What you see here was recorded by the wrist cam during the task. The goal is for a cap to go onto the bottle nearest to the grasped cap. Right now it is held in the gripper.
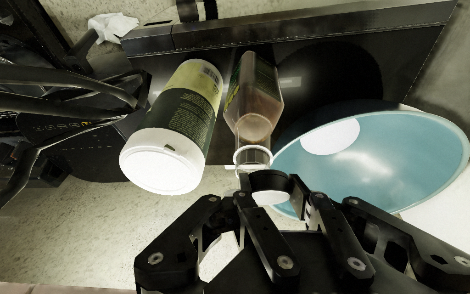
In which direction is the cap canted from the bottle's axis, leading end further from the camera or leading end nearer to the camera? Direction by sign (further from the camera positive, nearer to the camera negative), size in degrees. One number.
-11
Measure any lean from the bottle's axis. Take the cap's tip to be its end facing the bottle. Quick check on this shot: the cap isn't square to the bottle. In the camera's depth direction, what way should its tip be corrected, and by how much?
Away from the camera, 11°
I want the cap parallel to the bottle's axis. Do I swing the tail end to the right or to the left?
Left
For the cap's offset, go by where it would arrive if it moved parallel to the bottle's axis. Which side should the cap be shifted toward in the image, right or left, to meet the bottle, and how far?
Left, 11.9 mm
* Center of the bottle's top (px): [252, 173]
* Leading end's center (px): [266, 178]
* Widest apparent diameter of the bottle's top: 36 px
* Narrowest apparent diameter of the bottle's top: 22 px
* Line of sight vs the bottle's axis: 52 degrees
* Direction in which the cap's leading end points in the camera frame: [0.00, -0.82, 0.57]
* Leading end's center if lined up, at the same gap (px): [252, 178]
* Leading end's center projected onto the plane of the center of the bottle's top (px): [265, 173]
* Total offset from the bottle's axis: 12.0 mm
